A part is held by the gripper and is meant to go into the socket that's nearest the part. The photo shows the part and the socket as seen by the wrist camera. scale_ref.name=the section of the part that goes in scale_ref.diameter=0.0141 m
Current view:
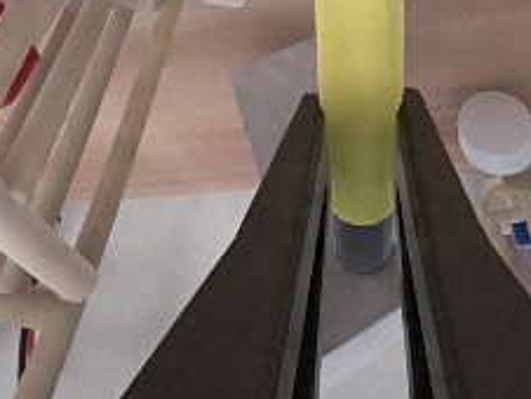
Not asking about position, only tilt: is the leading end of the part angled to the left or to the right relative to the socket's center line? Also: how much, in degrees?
1° left

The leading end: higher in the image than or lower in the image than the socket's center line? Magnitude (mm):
6.2 mm lower

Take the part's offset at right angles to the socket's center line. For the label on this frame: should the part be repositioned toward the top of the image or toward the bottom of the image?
Top

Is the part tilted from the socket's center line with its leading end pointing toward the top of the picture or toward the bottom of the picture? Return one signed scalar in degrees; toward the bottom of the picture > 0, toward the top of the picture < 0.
10

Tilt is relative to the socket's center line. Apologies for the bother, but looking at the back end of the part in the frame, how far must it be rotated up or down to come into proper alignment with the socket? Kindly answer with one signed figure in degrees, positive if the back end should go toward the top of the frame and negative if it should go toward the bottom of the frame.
-10°

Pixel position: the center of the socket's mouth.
(363, 232)

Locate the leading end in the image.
(363, 238)

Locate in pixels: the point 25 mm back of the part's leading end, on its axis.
(360, 175)

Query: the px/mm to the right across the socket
3.7

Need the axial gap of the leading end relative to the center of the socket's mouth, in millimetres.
17.7

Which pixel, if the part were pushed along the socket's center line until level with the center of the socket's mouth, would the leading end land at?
(365, 261)
